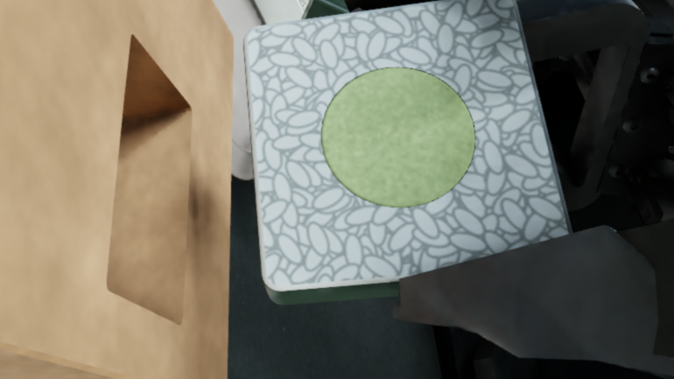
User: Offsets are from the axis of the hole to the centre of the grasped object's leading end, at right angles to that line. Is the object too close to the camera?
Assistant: Yes.

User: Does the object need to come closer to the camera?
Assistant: No.

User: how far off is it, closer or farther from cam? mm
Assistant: closer, 2 mm

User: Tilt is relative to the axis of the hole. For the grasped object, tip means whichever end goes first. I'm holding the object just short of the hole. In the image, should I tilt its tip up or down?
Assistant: Down

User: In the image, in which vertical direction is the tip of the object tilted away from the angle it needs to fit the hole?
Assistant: Up

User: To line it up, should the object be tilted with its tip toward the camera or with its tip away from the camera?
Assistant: Tilt it 14° with its tip away from the camera.

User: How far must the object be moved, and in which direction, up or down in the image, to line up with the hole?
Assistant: 1 mm up

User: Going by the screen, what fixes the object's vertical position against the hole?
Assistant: Bring it higher
